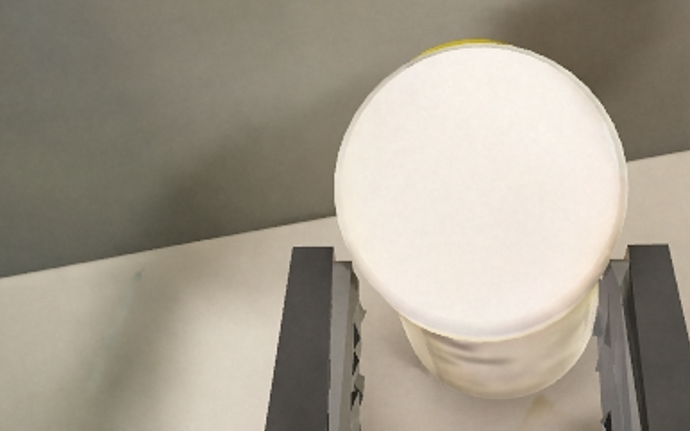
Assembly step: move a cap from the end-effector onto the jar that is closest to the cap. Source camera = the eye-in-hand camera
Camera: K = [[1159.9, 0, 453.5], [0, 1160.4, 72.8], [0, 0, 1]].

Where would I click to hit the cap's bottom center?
x=483, y=202
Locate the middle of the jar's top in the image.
x=472, y=126
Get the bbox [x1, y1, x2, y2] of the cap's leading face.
[348, 72, 619, 342]
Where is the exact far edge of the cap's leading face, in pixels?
x=464, y=73
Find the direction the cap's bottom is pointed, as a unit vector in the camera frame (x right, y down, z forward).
[0.05, 0.27, 0.96]
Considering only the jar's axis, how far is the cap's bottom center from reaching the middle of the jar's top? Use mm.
8 mm
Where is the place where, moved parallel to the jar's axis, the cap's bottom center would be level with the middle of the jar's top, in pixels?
x=487, y=228
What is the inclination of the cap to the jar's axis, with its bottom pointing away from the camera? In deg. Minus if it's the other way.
13
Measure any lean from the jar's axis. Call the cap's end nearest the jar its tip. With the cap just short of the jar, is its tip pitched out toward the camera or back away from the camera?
Back away from the camera
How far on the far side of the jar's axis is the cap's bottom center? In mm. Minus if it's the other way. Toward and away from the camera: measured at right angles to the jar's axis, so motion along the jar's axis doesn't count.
-14
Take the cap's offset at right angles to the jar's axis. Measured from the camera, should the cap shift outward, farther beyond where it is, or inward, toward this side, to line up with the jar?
Outward
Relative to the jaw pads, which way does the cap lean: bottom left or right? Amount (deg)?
Right, 4 deg
